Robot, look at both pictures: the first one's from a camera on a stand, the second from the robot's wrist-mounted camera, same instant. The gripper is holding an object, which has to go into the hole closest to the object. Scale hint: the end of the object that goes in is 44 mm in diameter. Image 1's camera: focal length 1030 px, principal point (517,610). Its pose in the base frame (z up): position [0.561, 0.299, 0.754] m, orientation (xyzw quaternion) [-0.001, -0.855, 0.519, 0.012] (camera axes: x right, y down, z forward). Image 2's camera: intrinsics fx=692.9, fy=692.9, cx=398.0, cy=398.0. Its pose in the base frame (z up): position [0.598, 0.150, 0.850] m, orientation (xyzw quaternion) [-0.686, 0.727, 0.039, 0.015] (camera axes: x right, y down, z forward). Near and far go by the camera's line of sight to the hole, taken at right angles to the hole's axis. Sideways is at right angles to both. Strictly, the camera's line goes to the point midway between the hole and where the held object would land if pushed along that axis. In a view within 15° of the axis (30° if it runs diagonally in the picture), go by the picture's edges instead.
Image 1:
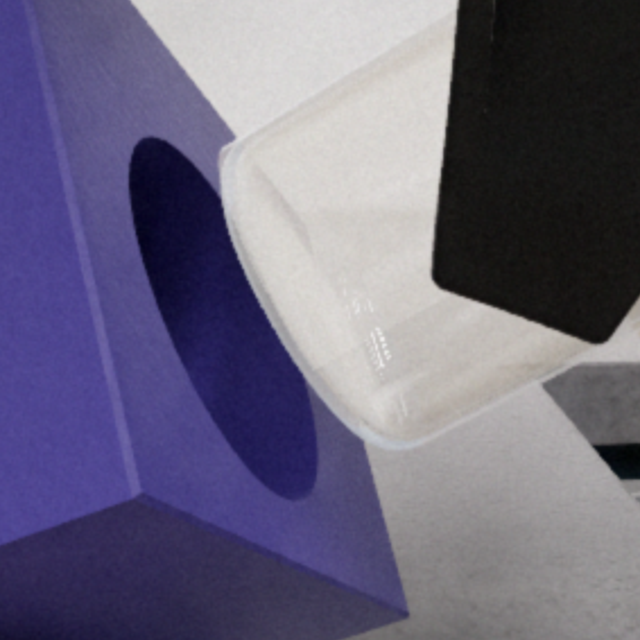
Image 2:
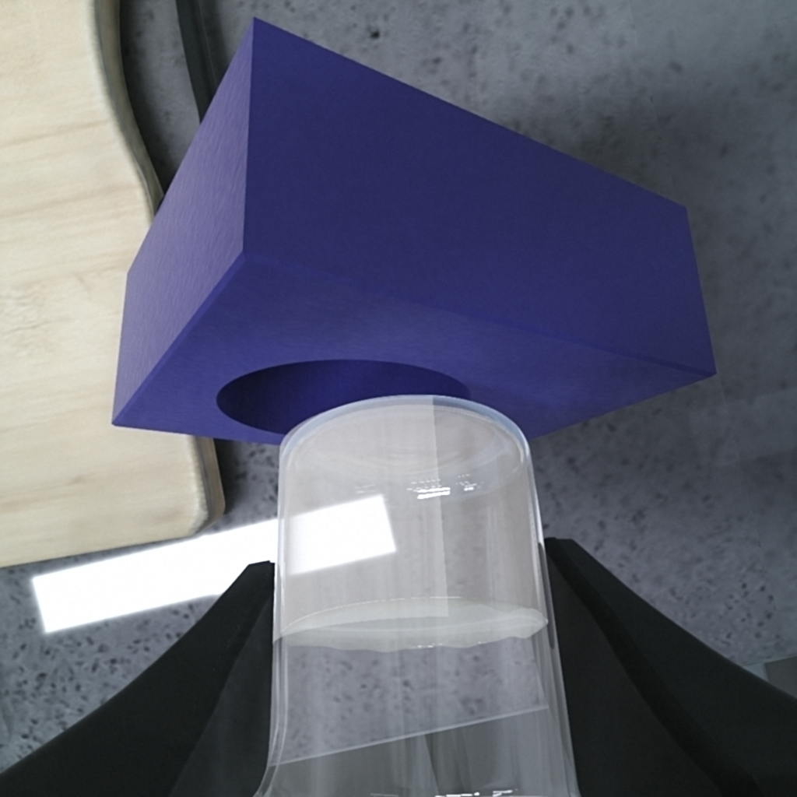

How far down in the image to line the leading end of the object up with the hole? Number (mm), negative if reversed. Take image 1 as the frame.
-2
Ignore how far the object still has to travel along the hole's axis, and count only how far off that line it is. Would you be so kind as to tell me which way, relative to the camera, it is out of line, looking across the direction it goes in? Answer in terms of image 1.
Away from the camera
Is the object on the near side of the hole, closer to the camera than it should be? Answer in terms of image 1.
No
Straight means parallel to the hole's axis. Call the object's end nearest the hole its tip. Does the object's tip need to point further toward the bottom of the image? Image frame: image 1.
No
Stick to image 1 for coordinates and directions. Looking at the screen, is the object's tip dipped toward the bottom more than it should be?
Yes
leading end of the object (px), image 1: (304,317)
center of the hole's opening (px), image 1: (236,326)
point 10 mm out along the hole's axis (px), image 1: (310,299)
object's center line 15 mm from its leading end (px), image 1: (402,262)
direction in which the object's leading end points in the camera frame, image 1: [-0.89, 0.43, 0.18]
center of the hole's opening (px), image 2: (346,406)
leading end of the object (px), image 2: (404,439)
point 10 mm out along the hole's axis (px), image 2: (346,460)
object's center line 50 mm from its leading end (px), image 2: (420,749)
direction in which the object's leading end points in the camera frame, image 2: [-0.04, -0.89, 0.45]
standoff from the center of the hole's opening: 6 mm
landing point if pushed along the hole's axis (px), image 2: (403,408)
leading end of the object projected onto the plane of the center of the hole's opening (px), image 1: (264,332)
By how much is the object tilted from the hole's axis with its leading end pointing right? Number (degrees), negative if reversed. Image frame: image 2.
-1
